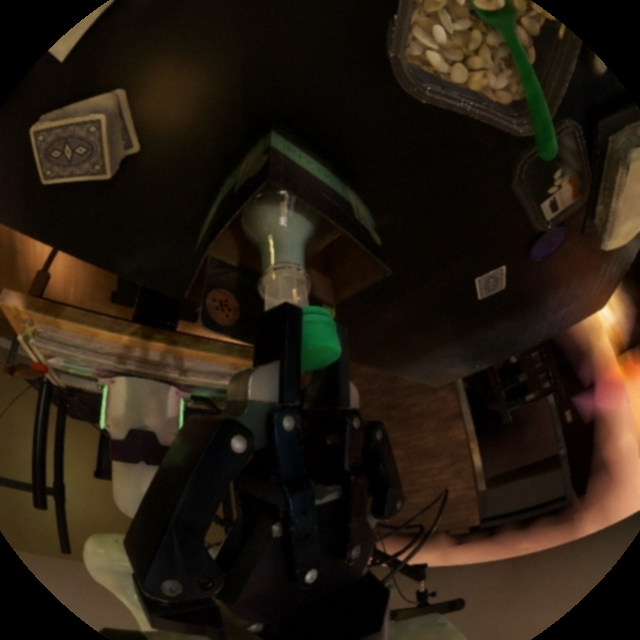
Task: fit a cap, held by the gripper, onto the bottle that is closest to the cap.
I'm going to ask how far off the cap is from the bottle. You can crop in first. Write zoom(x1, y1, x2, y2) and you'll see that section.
zoom(220, 250, 370, 400)
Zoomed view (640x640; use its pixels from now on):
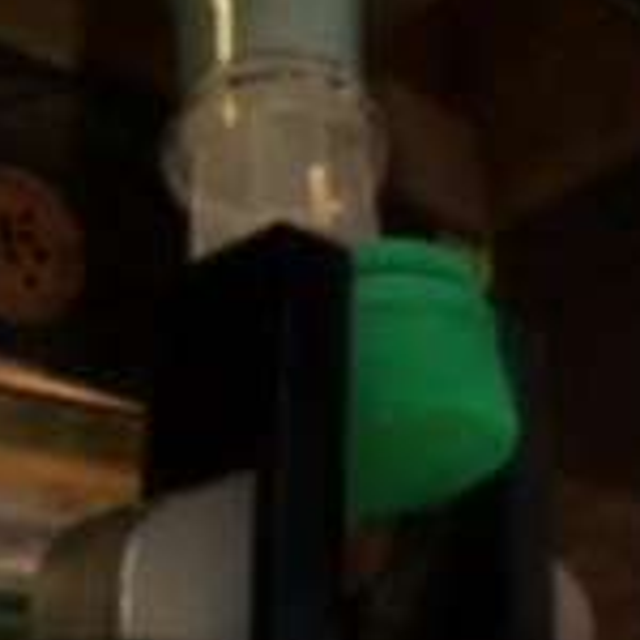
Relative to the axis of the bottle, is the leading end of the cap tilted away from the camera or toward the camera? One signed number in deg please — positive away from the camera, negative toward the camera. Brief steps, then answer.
If it were straight, the cap would be seen about 61° from end-on
It's seen about 58° from end-on
Its tail end leans 61 - 58 = 3° toward the camera, so its leading end points away from the camera
Answer: 3
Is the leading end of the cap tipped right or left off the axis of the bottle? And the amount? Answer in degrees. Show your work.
Leading end at x=360, y=311
10 mm back along its center line: x=377, y=395
If it were straight, that would be at x=370, y=398
The difference has a component of 6.6 px right
At about 10.1 px/mm, that's 6.6 / 10.1 = 0.7 mm
Its tail end leans asin(0.7 / 10) = 4° that way, so its leading end points left
Answer: left, 4 deg
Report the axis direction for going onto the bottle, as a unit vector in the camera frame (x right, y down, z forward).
[-0.13, -0.86, 0.49]
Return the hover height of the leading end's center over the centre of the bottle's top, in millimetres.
5.3 mm
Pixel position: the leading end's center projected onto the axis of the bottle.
x=288, y=319
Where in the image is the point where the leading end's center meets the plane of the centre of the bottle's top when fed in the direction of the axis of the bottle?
x=355, y=267
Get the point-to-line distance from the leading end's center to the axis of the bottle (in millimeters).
7.5 mm
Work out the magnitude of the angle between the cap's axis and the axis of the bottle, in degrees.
5 deg
